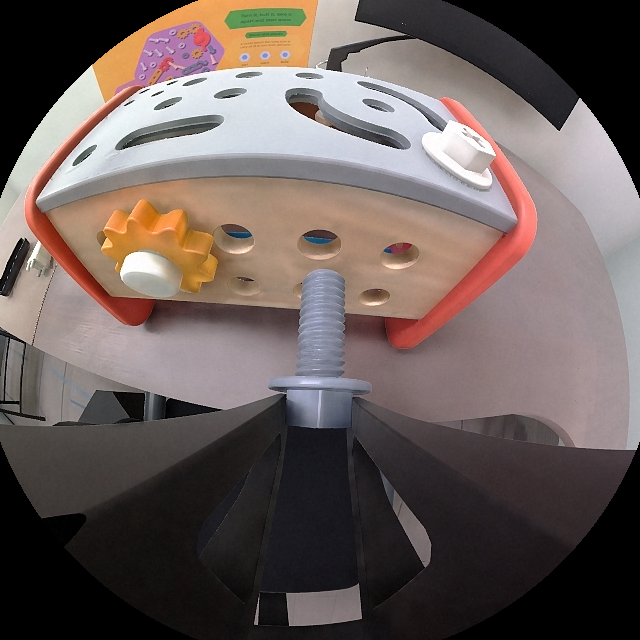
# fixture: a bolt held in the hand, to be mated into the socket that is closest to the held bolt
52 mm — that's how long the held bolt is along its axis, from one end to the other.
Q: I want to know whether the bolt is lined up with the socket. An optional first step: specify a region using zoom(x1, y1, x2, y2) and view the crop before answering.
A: zoom(180, 150, 470, 440)
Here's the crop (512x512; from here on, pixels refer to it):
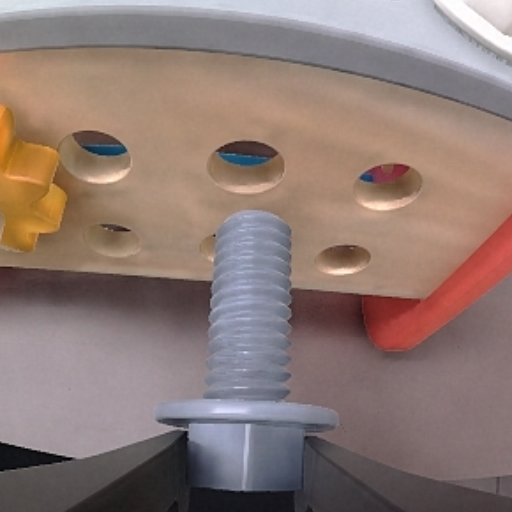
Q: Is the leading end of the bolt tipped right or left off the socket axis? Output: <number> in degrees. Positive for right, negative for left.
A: 1
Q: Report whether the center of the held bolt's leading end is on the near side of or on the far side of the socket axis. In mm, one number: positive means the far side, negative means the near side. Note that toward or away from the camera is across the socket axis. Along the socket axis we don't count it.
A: 3.2
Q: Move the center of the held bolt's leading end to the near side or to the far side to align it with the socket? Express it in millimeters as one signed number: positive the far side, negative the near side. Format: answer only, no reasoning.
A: -3.2
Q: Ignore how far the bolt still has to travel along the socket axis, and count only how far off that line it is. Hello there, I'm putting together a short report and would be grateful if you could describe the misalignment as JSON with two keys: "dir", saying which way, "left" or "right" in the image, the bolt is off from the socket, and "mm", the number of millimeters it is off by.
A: {"dir": "right", "mm": 2.4}
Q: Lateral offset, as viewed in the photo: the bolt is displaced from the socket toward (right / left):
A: Right
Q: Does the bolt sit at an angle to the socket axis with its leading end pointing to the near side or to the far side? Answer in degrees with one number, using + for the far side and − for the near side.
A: -5
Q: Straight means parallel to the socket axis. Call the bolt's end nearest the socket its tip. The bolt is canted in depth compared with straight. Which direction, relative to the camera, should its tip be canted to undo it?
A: Away from the camera
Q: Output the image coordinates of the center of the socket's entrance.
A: [246, 168]
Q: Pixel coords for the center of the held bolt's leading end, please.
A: [256, 226]
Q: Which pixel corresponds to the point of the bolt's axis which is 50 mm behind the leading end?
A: [246, 475]
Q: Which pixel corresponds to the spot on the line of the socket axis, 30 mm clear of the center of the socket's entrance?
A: [243, 284]
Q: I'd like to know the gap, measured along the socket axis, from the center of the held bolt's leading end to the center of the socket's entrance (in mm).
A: 14.0 mm
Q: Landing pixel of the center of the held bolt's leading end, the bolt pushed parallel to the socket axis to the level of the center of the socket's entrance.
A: [256, 178]
